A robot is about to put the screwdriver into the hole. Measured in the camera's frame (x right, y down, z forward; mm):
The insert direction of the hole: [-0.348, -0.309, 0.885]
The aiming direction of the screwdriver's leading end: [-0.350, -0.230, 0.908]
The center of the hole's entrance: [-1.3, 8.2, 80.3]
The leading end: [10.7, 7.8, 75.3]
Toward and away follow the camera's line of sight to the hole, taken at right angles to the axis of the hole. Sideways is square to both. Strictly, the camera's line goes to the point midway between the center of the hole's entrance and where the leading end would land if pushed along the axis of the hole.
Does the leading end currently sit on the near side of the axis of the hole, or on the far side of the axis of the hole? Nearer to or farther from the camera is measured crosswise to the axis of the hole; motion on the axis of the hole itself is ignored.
far side

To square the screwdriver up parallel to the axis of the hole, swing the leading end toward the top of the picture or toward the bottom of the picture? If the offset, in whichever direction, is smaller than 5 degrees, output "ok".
ok

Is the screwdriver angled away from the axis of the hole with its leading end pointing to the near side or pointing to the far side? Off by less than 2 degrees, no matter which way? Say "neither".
far side

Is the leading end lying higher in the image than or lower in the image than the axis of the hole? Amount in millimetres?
higher, 8.6 mm
